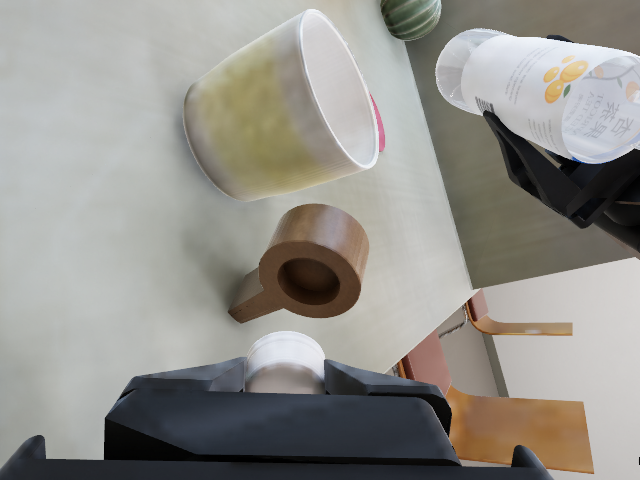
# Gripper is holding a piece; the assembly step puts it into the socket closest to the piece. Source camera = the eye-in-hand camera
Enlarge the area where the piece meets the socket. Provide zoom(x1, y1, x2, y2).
zoom(200, 210, 470, 480)
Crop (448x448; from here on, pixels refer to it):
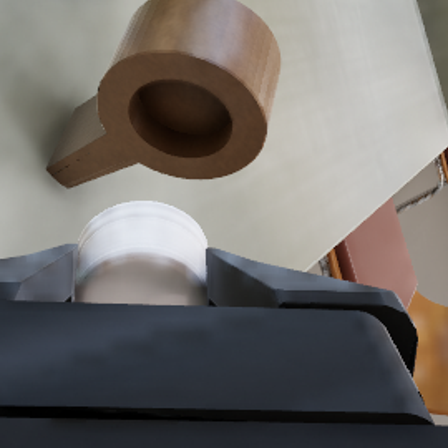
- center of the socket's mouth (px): (179, 120)
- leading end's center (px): (142, 253)
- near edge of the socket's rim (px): (192, 82)
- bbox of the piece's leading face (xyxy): [76, 199, 208, 304]
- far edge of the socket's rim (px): (168, 154)
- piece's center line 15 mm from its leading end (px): (141, 298)
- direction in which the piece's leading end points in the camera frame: [-0.05, -0.43, 0.90]
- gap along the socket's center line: 55.8 mm
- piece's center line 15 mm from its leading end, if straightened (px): (124, 307)
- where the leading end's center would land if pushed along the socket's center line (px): (193, 99)
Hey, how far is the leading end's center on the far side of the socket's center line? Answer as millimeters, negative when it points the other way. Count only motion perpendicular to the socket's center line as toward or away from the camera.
-10.1
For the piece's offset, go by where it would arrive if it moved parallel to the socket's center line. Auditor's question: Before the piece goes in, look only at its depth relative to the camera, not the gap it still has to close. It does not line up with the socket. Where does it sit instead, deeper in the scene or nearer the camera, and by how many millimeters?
Nearer the camera, 10.1 mm
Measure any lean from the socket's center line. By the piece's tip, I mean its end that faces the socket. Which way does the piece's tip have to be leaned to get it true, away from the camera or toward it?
Toward
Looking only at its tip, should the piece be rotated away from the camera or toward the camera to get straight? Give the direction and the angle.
Toward the camera, 17°
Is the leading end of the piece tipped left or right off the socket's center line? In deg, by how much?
left, 11°
